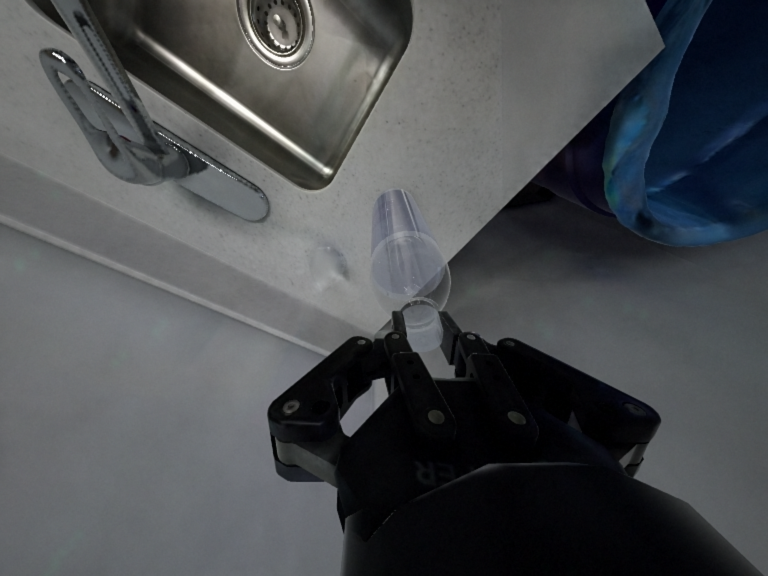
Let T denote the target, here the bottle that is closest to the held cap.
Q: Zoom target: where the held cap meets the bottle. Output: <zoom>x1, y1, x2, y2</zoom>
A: <zoom>380, 260, 480, 360</zoom>
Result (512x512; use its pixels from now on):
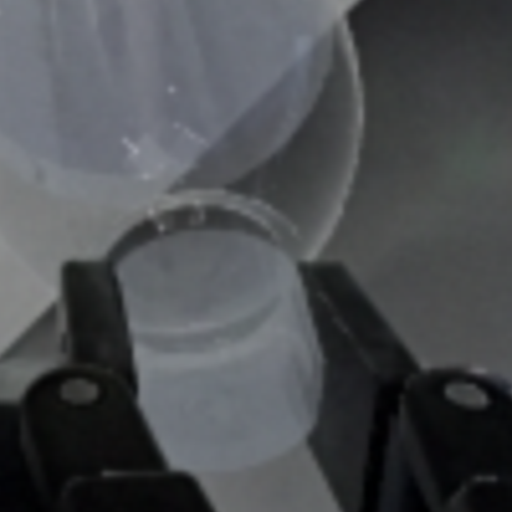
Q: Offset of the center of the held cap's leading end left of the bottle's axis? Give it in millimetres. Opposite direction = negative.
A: 0
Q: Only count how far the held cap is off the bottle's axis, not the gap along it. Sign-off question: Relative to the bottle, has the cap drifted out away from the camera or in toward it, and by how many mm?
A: Out away from the camera, 2 mm
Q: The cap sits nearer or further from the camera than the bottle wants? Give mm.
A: Further, 2 mm.
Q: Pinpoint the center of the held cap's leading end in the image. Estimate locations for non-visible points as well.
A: [199, 308]
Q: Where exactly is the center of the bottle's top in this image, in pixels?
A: [194, 290]
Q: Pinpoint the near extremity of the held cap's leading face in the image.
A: [182, 231]
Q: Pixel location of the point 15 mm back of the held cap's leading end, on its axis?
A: [214, 387]
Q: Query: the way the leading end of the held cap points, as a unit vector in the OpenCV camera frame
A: [-0.01, -0.59, 0.81]
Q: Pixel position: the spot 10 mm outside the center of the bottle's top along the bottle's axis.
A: [205, 339]
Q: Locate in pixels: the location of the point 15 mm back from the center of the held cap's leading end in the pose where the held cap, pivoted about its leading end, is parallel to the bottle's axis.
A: [216, 385]
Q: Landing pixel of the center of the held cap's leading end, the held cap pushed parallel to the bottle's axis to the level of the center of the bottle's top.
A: [197, 298]
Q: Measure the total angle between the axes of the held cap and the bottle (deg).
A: 2°
